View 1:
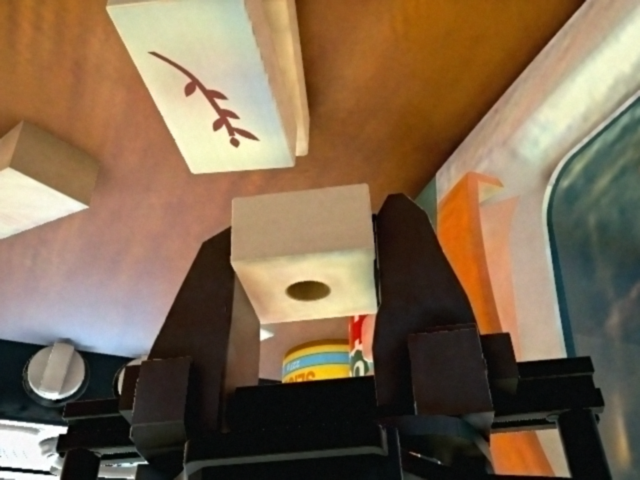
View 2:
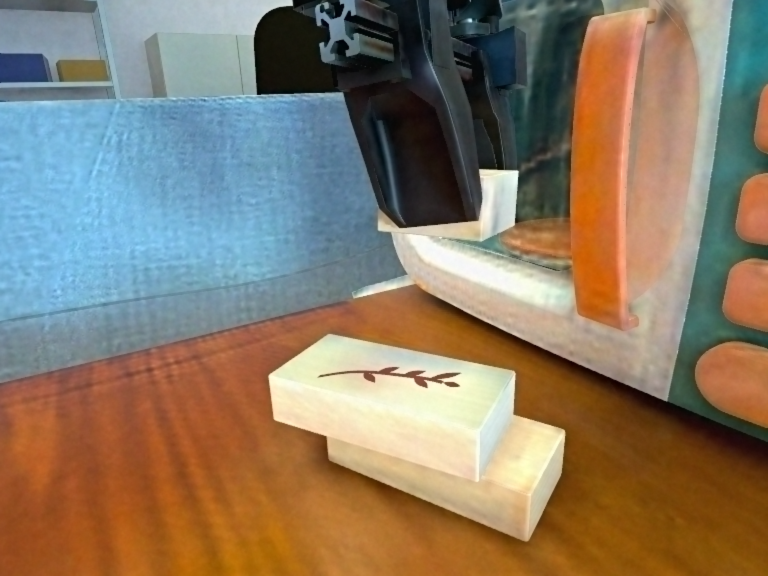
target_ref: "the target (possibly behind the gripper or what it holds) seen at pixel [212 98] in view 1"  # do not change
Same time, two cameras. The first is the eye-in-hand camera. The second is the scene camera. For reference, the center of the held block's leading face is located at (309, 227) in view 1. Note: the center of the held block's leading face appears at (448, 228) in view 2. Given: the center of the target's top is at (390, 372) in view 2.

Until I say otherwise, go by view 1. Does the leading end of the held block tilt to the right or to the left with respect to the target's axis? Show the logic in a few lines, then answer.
Leading end at (309, 227)
10 mm back along its center line: (310, 266)
If it were straight, that would be at (307, 266)
The difference has a component of 3.2 px to the right
At about 4.53 px/mm, that's 3.2 / 4.53 = 0.7 mm
Its rear end leans asin(0.7 / 10) = 4° that way, so its leading end points to the left
So: Left
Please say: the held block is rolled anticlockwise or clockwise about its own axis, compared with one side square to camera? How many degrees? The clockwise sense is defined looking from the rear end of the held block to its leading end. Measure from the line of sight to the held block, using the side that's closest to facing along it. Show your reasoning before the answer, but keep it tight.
Across its leading end, its midline runs from (247, 234) to (372, 221)
Square to the camera, that would run from (246, 230) to (372, 225)
So it's rolled about 7° anticlockwise
So: Anticlockwise, 7°
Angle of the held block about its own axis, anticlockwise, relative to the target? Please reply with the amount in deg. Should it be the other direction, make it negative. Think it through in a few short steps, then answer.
Across its leading end, its midline runs from (247, 234) to (372, 221)
Matched to the target, that would run from (247, 235) to (372, 220)
So it's rolled about 2° clockwise
So: -2
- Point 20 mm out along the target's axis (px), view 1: (203, 162)
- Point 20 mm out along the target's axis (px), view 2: (388, 304)
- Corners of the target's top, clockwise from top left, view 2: (266, 375), (328, 332), (517, 370), (480, 431)
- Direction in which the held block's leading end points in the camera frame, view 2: [0.00, 0.96, 0.28]
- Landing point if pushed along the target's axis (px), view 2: (447, 341)
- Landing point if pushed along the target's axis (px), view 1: (314, 109)
